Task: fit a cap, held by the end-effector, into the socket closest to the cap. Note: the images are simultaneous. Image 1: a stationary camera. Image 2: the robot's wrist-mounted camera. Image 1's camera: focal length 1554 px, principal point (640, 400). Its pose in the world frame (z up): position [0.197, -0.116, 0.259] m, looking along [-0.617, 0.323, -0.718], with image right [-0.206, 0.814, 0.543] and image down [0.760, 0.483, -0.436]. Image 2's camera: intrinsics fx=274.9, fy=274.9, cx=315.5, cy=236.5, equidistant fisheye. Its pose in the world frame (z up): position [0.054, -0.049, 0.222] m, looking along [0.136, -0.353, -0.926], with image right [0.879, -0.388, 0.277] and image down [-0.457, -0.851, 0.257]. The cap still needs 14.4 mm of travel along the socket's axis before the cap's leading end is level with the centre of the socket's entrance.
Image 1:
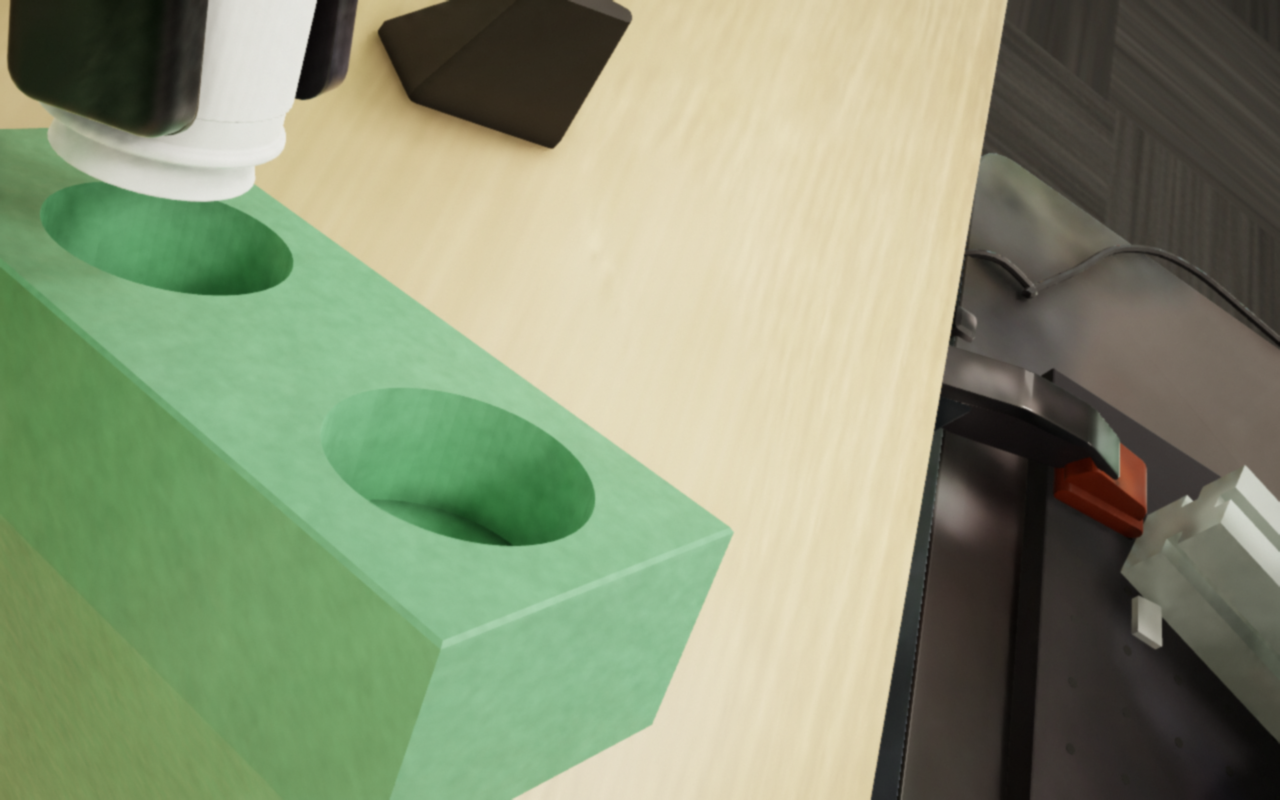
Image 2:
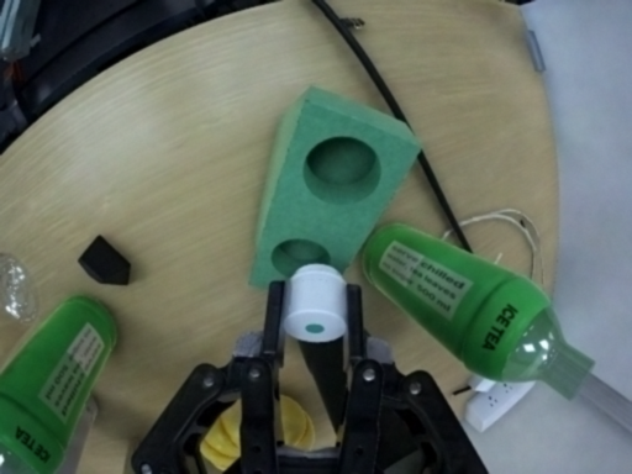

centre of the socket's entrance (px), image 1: (170, 235)
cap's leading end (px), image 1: (153, 156)
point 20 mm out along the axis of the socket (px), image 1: (199, 100)
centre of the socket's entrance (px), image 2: (300, 261)
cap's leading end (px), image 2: (317, 280)
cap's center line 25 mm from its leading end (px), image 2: (315, 321)
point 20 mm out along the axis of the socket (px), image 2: (297, 289)
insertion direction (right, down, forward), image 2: [0.05, -0.67, 0.74]
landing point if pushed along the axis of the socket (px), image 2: (318, 260)
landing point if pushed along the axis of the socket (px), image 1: (132, 256)
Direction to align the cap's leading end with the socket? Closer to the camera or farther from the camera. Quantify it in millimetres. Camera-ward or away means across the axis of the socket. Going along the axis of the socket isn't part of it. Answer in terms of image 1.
farther, 9.3 mm
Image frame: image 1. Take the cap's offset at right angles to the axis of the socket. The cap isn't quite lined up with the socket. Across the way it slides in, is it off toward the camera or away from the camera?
toward
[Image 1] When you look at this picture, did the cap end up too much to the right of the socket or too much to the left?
left
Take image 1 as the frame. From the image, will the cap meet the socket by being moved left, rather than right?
No
